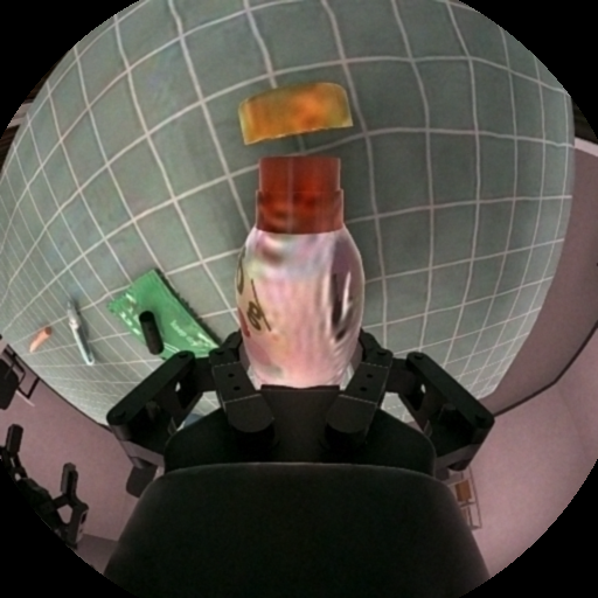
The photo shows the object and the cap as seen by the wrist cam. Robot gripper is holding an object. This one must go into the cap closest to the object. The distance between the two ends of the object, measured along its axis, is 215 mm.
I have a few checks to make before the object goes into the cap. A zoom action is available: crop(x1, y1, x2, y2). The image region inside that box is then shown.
crop(160, 110, 450, 400)
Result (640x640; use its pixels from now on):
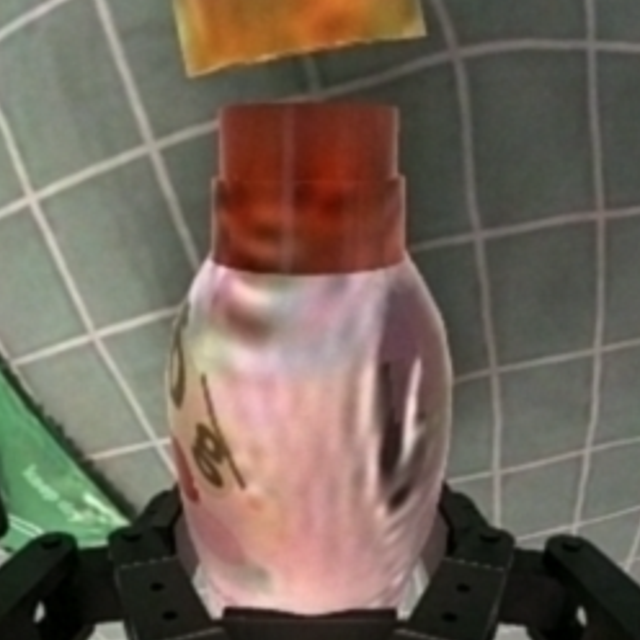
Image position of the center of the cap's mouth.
(305, 49)
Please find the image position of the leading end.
(308, 104)
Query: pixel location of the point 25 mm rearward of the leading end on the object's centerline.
(309, 225)
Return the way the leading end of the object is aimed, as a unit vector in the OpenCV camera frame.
[-0.01, -0.86, -0.52]
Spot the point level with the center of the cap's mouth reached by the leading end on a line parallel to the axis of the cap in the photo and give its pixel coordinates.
(297, 52)
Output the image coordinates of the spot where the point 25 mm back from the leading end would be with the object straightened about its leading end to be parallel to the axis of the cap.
(331, 220)
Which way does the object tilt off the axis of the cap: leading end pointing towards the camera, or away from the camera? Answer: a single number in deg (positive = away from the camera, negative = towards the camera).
+8
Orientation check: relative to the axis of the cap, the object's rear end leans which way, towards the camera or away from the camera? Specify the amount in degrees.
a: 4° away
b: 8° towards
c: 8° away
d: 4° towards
b
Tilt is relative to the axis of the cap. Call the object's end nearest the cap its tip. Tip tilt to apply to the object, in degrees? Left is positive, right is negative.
+10°
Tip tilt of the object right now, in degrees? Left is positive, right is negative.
-10°
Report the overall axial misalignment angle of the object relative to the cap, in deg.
13
